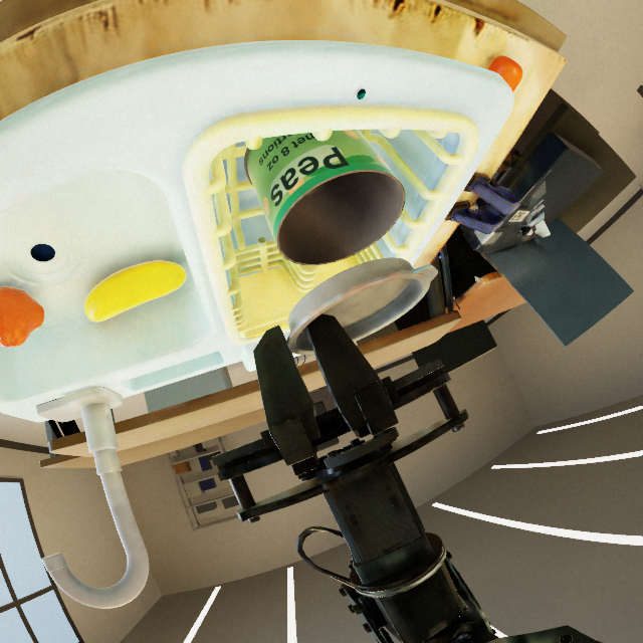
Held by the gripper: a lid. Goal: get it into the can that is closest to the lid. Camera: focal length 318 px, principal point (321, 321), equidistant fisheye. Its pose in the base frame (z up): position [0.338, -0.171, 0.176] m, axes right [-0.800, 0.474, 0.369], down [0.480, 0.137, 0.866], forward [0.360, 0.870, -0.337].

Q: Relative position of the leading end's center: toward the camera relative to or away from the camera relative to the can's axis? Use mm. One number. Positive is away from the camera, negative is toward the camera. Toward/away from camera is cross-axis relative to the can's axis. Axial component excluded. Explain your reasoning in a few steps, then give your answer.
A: Leading end at (351, 298), can at (343, 223)
Gap along the axis ≈ 32.2 mm
Pushed straight in, it lands at (323, 241)
Its miss has a component of 7.3 px away from the camera
Scale that way ≈ 1.17 px/mm
Offset = 7.3 / 1.17 = 6.2 mm
Final answer: 6.2

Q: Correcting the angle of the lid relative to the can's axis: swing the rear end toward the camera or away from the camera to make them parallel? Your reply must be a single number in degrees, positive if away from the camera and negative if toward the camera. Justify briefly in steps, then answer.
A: Leading end at (351, 298)
10 mm back along its center line: (361, 318)
If it were straight, that would be at (361, 318)
The difference has a component of 0.1 px away from the camera
At about 0.71 px/mm, that's 0.1 / 0.71 = 0.1 mm
Its rear end leans asin(0.1 / 10) = 1° that way, so its leading end points toward the camera
Final answer: -1

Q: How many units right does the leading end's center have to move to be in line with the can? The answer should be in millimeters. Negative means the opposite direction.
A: 12.2

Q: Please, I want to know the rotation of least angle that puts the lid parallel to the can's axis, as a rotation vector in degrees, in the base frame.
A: [1, 1, 0]

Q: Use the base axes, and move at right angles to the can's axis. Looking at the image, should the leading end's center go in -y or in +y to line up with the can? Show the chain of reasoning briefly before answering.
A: Move right ≈ 12.2 mm, along [-0.98, 0.22, 0.00]
Move away from the camera ≈ -6.3 mm, along [0.22, 0.98, 0.00]
y: 12.2 × 0.22 + -6.3 × 0.98 = -3.5 mm
Final answer: -y

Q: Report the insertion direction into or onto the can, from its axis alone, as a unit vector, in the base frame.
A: [0.00, 0.00, -1.00]

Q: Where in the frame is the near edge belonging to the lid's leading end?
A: (335, 274)

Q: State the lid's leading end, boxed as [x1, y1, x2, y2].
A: [287, 257, 411, 332]

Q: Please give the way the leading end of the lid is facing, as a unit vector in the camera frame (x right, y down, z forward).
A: [-0.39, -0.86, 0.33]

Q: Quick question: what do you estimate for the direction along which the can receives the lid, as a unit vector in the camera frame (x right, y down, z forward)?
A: [-0.37, -0.87, 0.34]

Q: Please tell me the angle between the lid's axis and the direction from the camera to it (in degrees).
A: 70°

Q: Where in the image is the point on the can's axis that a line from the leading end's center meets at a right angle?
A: (375, 281)
